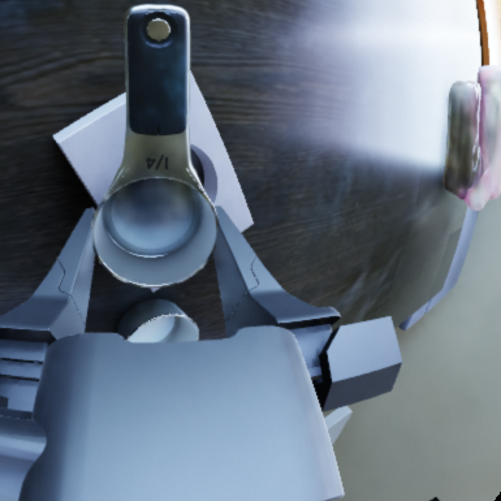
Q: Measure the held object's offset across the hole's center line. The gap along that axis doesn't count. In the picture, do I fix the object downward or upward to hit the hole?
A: Fix it upward in the picture.
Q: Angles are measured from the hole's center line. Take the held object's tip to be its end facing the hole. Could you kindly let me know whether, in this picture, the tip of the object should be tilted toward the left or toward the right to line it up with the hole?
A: The tip should be tilted toward the left.
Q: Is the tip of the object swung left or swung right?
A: It's swung right.
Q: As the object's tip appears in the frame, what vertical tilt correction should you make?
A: Tip tilted down
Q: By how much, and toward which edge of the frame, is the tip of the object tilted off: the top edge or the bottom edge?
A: 6° toward the top edge
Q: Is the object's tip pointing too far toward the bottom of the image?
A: No
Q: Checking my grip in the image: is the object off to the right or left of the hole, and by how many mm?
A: Left, 19 mm
